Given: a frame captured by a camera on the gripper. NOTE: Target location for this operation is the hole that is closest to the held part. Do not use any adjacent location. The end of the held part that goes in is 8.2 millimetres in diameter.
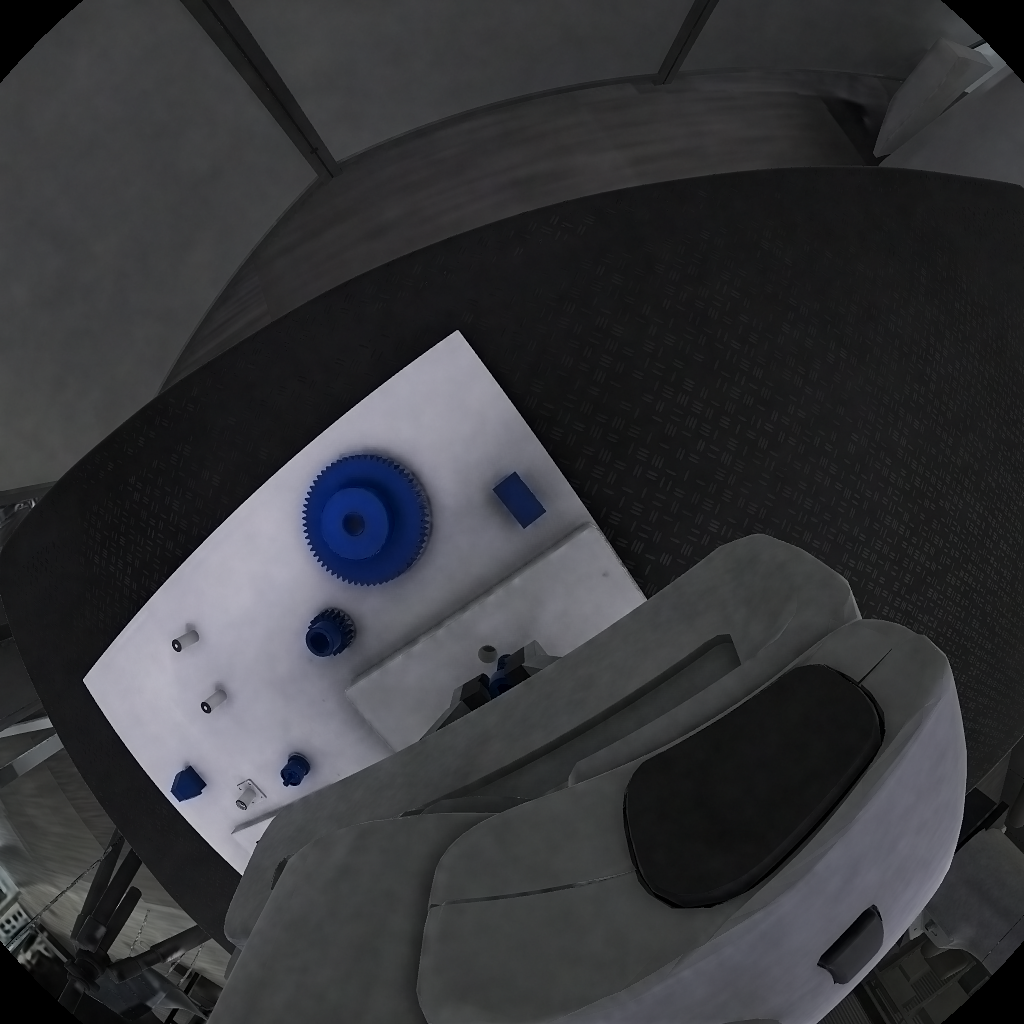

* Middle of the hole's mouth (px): [487, 654]
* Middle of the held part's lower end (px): [507, 661]
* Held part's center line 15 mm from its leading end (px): [505, 677]
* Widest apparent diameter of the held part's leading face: 18 px
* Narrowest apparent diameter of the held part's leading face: 16 px
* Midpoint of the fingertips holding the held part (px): [505, 676]
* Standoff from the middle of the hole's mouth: 10.8 mm
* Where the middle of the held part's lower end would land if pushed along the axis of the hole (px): [507, 652]
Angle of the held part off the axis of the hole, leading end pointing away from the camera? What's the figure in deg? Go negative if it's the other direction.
-1.2
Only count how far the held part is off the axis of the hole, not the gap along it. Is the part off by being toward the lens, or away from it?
Toward the lens, 2.0 mm.
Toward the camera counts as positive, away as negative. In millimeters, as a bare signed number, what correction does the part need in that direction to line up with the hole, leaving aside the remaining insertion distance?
-2.0
